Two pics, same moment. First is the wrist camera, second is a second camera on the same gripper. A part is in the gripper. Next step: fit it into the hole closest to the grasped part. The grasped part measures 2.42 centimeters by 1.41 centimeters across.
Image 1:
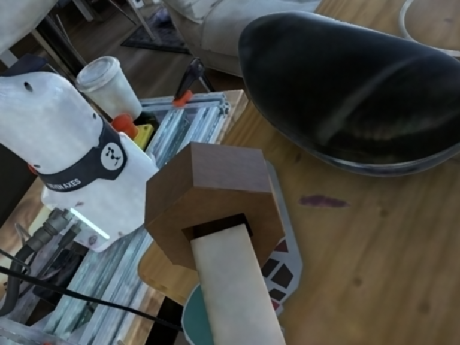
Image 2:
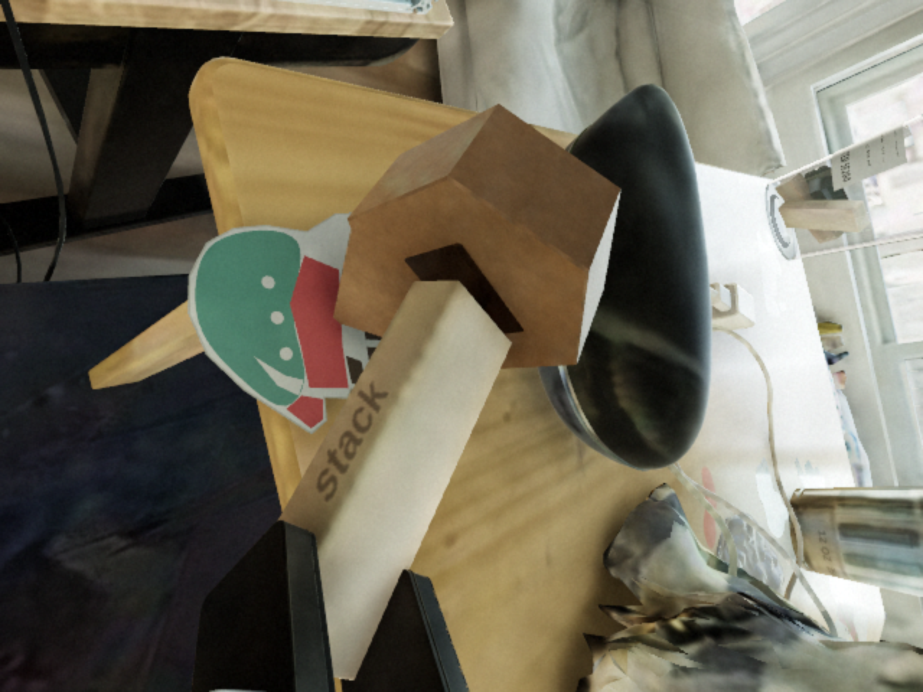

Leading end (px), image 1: x=220, y=238
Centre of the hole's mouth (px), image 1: x=218, y=232
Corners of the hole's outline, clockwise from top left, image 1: x=180, y=229, x=243, y=212, x=253, y=235, x=194, y=250
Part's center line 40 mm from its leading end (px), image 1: x=246, y=329
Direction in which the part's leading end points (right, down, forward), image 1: [-0.26, -0.75, 0.61]
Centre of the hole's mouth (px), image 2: x=464, y=295
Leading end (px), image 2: x=464, y=312
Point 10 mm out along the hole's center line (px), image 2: x=447, y=326
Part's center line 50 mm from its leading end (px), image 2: x=359, y=519
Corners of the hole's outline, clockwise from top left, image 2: x=402, y=258, x=460, y=242, x=525, y=331, x=468, y=337
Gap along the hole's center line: 4.9 mm
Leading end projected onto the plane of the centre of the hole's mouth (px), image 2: x=472, y=297
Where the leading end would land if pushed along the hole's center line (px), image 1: x=219, y=229
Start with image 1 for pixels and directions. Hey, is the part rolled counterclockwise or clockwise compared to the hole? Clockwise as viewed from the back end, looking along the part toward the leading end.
Clockwise
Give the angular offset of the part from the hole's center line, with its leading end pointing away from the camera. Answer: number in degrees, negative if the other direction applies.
-5
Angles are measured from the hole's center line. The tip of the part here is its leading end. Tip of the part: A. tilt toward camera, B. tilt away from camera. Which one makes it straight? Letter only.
B
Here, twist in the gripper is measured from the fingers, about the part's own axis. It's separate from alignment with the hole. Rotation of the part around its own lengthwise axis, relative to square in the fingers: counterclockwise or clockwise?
Clockwise
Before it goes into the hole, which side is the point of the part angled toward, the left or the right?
It's angled toward the left.
